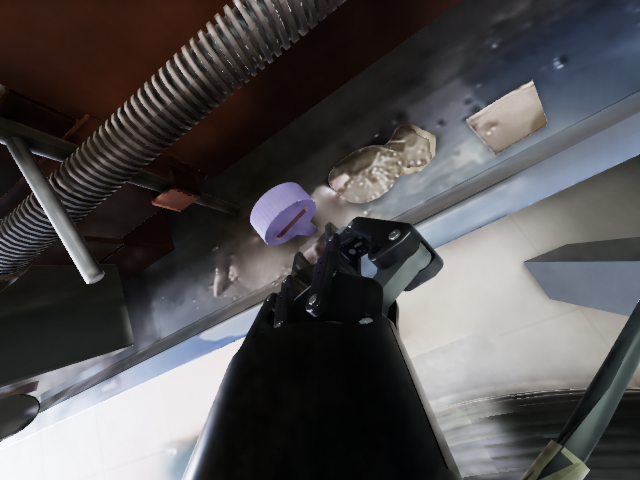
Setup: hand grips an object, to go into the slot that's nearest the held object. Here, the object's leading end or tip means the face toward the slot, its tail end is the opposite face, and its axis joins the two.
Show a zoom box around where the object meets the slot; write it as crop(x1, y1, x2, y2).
crop(250, 160, 360, 270)
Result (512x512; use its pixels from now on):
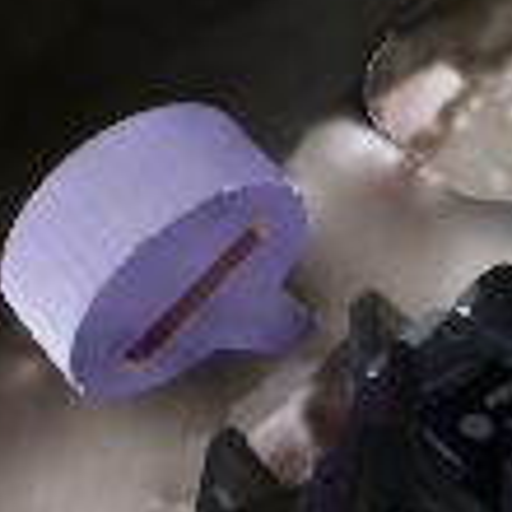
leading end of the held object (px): [310, 381]
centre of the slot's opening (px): [195, 296]
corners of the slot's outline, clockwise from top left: [250, 223], [268, 235], [144, 363], [121, 357]
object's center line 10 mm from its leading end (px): [339, 416]
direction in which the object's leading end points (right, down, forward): [-0.61, -0.74, 0.27]
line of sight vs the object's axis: 74.1 degrees
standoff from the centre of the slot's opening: 0.029 m
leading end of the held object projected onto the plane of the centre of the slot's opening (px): [227, 288]
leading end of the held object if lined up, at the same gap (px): [279, 393]

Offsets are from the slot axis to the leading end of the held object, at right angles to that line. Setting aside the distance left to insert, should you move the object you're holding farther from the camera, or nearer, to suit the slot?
Nearer

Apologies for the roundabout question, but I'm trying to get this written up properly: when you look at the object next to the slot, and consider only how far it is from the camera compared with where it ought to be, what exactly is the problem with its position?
It's too far from the camera

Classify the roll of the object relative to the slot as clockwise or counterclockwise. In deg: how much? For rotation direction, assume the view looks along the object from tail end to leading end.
9.4 degrees counterclockwise

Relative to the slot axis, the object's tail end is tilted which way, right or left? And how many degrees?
2.2 degrees left
